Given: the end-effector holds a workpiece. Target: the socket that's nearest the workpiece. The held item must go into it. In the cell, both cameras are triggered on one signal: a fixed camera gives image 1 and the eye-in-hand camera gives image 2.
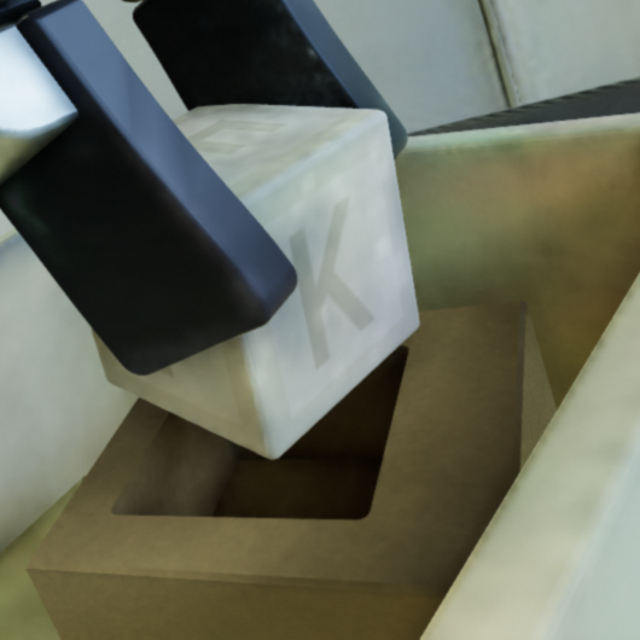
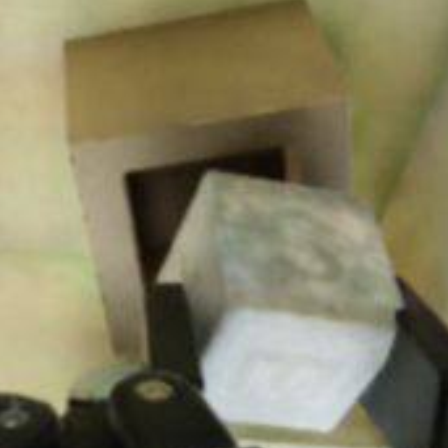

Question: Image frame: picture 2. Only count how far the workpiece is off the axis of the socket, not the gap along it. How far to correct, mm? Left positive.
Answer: 6.3 mm

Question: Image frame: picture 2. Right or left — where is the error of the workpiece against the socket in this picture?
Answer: Right

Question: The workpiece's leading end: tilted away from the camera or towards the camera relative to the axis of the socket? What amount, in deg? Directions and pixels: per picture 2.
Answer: Towards, 8°

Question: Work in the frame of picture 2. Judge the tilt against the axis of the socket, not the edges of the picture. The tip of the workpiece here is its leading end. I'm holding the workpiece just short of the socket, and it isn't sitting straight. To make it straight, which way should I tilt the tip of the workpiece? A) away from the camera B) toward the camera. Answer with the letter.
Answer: A

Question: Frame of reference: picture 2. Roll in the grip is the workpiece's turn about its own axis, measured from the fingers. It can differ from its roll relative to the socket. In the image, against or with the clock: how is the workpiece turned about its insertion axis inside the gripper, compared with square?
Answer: with the clock

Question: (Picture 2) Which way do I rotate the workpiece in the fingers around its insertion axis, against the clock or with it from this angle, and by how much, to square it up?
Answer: Against the clock, 14°

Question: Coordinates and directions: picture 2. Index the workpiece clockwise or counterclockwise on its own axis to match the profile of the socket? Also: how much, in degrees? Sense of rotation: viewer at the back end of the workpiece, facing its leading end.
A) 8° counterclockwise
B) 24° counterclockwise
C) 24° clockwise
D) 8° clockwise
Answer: B

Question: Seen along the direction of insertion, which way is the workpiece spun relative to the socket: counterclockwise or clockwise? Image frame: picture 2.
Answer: It's spun clockwise.

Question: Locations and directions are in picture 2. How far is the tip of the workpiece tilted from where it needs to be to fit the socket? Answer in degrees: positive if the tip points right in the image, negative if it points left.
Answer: +2°

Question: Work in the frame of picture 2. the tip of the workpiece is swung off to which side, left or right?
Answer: right
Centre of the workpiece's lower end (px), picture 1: (259, 357)
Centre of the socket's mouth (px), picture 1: (265, 425)
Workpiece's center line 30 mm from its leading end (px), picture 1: (210, 146)
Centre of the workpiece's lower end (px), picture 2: (256, 240)
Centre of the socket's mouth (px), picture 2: (217, 228)
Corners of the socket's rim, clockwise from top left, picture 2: (120, 173), (300, 142), (306, 278), (145, 303)
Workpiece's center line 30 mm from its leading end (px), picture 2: (285, 375)
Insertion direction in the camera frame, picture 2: [-0.03, -0.65, 0.76]
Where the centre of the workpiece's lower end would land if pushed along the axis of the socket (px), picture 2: (251, 220)
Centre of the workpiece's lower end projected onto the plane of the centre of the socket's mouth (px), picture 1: (274, 396)
